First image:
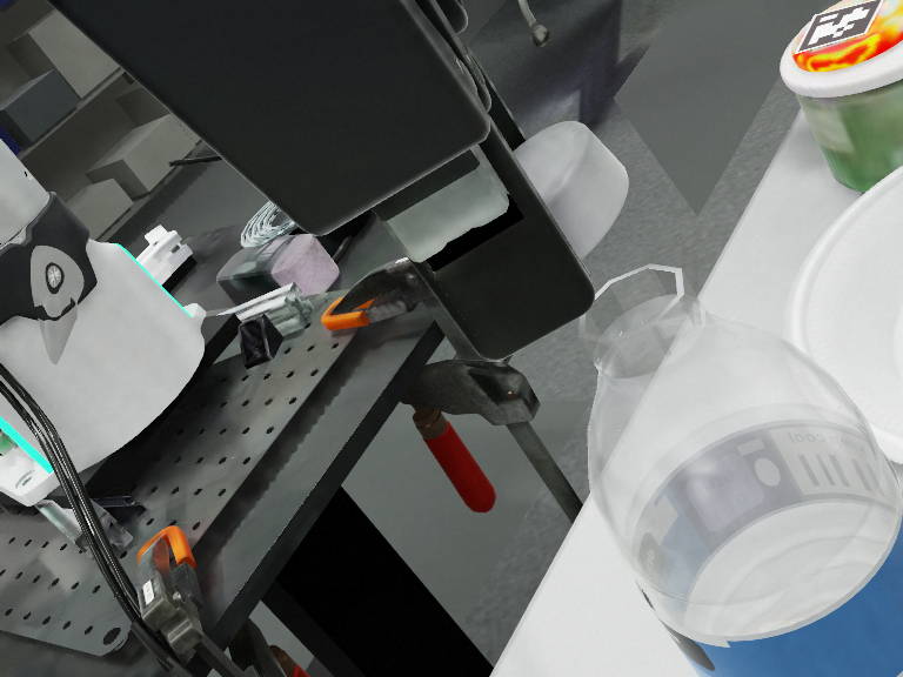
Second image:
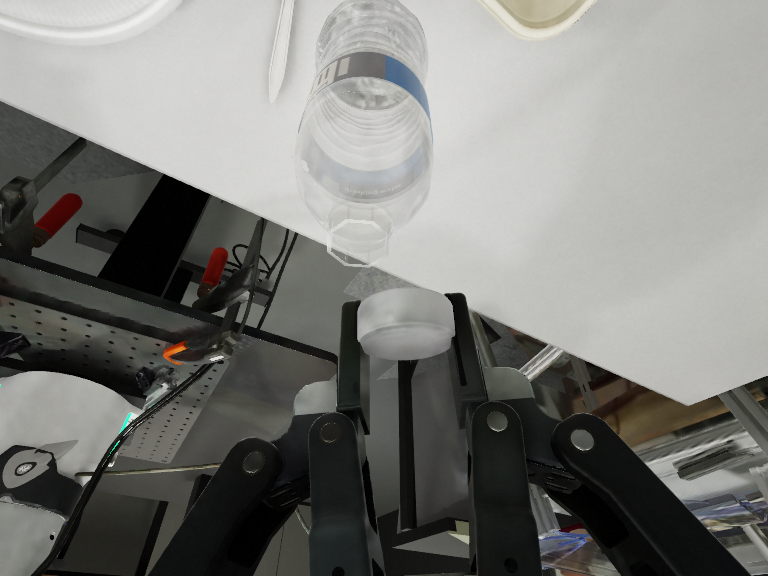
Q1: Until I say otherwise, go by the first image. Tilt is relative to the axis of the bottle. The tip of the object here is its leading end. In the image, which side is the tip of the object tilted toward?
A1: Right
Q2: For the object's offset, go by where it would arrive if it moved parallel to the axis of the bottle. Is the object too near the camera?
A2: Yes
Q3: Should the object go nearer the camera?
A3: No
